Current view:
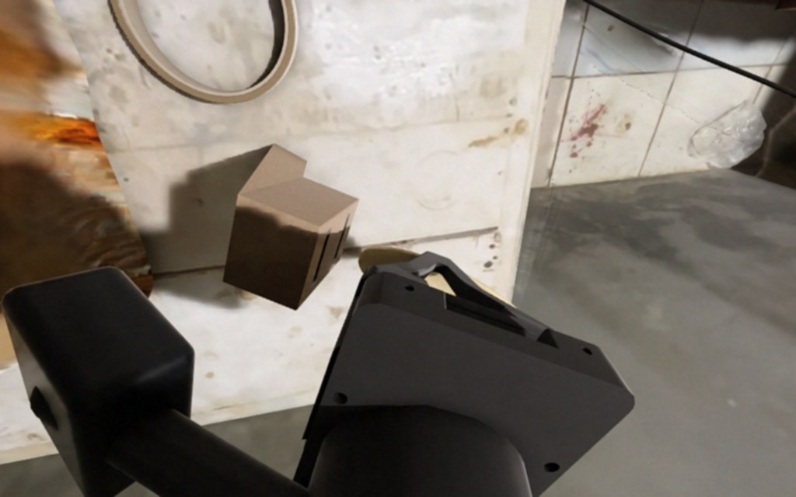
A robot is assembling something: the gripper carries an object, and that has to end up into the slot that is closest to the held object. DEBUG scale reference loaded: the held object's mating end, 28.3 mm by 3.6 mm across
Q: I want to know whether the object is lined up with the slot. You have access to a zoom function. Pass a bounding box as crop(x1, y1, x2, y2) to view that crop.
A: crop(290, 170, 410, 290)
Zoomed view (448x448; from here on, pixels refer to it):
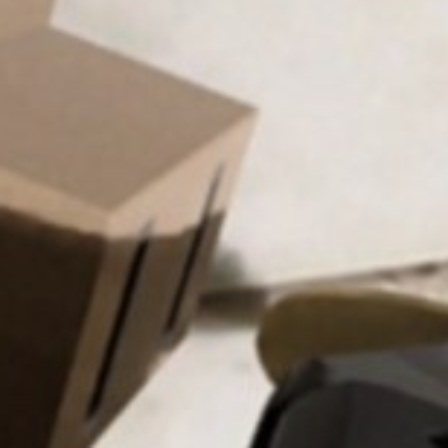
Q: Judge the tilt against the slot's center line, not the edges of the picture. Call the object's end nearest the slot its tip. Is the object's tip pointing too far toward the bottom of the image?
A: No
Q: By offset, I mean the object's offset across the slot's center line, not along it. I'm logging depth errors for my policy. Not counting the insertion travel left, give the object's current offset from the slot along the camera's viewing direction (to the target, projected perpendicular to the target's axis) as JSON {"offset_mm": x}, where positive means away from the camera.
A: {"offset_mm": 5}
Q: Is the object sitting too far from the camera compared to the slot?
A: Yes
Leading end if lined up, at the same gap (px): (234, 379)
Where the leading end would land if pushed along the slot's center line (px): (147, 277)
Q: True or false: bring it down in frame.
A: True
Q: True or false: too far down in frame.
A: False
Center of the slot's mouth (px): (116, 332)
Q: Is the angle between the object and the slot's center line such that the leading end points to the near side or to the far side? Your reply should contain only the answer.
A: Far side
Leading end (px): (261, 323)
